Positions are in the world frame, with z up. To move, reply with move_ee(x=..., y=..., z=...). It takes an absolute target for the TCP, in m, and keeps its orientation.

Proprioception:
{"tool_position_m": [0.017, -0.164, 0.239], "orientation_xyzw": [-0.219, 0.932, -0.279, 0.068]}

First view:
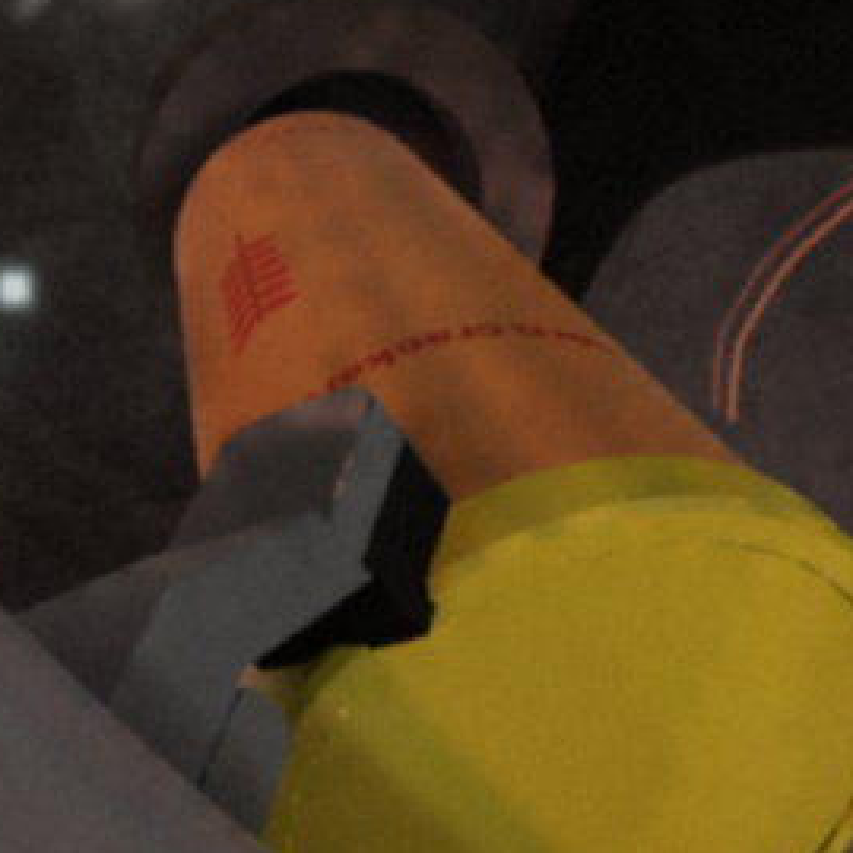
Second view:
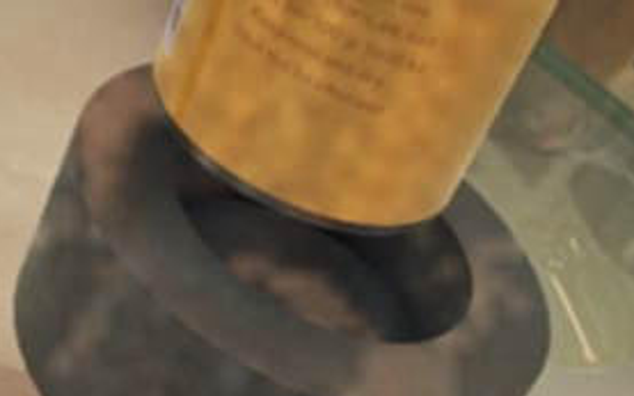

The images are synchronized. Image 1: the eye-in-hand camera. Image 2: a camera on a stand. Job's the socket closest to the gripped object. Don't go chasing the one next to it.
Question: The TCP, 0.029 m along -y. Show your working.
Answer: Now at [0.017, -0.164, 0.239]
Move by [0.000, -0.029, 0.000]
x: 0.017 + 0.000 = 0.017
y: -0.164 - 0.029 = -0.193
z: 0.239 + 0.000 = 0.239
Answer: move_ee(x=0.017, y=-0.193, z=0.239)
